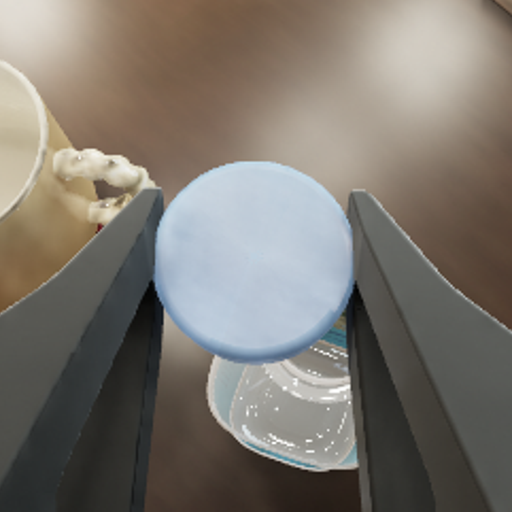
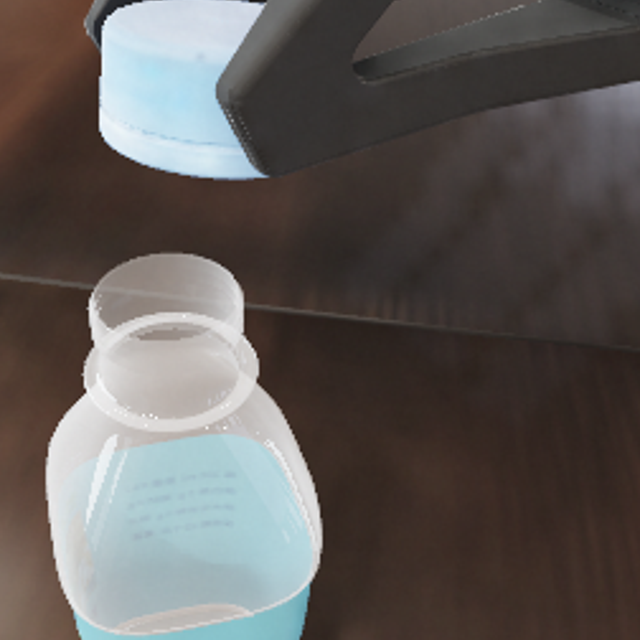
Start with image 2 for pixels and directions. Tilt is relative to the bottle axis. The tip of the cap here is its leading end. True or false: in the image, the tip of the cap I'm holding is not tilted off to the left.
False
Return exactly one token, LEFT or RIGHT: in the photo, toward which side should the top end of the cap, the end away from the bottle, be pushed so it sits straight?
LEFT
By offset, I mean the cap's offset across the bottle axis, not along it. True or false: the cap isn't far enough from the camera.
True
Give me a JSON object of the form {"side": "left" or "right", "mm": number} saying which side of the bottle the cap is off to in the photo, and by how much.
{"side": "right", "mm": 8.6}
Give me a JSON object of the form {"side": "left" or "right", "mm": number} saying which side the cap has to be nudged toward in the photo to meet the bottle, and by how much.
{"side": "left", "mm": 8.6}
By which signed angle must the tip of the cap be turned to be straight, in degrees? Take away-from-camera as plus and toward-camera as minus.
+4°
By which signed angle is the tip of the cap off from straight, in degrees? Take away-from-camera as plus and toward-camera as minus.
-4°
